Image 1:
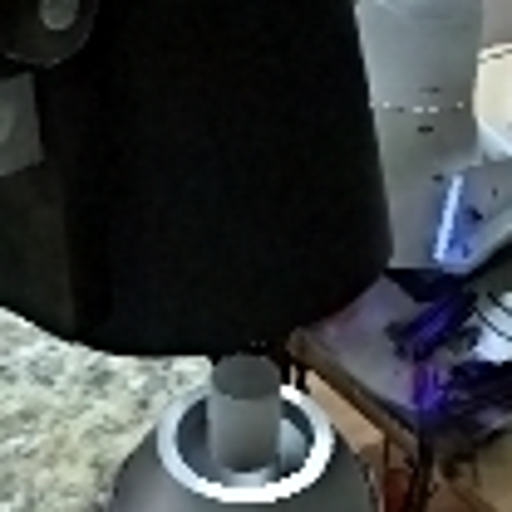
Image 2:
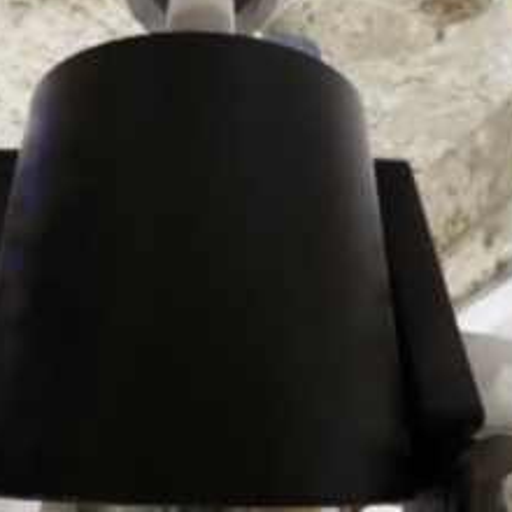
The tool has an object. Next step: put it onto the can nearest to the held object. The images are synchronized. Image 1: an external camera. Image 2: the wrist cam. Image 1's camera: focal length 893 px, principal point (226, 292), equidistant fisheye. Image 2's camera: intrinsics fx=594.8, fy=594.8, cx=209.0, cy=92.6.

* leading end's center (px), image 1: (223, 268)
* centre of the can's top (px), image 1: (245, 375)
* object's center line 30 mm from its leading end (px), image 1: (176, 77)
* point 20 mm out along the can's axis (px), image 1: (246, 274)
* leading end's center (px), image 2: (198, 129)
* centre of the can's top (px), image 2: (200, 33)
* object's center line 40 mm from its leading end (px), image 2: (188, 419)
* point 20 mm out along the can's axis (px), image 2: (199, 113)
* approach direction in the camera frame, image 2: [0.00, -0.67, 0.74]
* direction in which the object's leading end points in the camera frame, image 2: [0.02, -0.85, 0.53]
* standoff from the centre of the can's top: 19.1 mm
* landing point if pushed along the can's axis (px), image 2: (199, 53)
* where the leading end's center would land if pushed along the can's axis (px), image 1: (223, 363)
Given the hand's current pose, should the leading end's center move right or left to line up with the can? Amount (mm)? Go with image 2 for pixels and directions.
right, 0.2 mm
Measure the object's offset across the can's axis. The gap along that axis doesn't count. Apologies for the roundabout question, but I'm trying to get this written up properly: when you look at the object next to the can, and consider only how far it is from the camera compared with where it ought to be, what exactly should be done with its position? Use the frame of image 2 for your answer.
Move it closer to the camera
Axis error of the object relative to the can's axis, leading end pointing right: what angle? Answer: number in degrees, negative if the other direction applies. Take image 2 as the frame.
+1
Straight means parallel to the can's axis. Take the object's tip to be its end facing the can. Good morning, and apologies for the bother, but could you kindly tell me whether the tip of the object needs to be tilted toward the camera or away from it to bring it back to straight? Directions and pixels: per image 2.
Away
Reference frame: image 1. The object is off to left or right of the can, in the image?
Left
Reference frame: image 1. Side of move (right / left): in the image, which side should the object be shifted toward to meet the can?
Right
